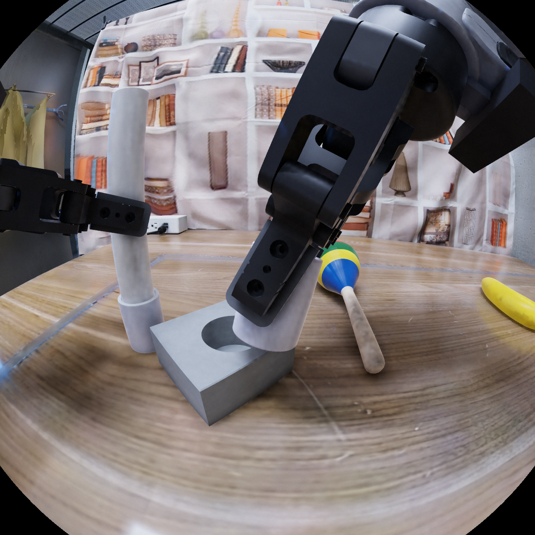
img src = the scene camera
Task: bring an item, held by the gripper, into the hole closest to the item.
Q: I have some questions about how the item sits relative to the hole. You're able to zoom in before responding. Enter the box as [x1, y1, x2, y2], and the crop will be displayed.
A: [120, 230, 380, 490]
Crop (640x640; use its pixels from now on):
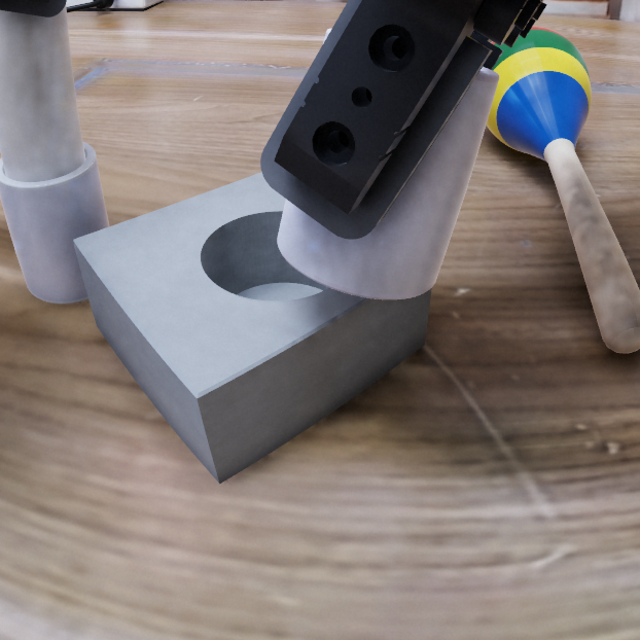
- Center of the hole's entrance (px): (277, 251)
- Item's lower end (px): (357, 256)
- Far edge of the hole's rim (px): (280, 211)
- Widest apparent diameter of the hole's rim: 154 px
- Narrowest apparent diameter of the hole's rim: 89 px
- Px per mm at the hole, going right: 3.9
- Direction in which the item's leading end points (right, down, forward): [-0.25, 0.96, 0.15]
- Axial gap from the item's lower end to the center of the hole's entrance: 15.6 mm
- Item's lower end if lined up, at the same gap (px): (274, 199)
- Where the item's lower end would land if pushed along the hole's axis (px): (355, 312)
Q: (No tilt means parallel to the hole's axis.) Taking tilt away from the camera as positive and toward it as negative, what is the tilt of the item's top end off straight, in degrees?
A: +9°
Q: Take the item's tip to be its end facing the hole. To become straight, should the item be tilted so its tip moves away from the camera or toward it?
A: It should be tilted so its tip moves away from the camera.
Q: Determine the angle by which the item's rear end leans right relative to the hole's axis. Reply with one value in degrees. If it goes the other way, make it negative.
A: 13
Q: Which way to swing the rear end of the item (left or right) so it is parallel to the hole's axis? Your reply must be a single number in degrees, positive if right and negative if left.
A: -13
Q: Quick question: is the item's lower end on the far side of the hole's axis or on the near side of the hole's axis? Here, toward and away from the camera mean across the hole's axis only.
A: Near side
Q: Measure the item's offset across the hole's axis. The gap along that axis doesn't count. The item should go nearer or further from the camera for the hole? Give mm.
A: Further, 24.2 mm.
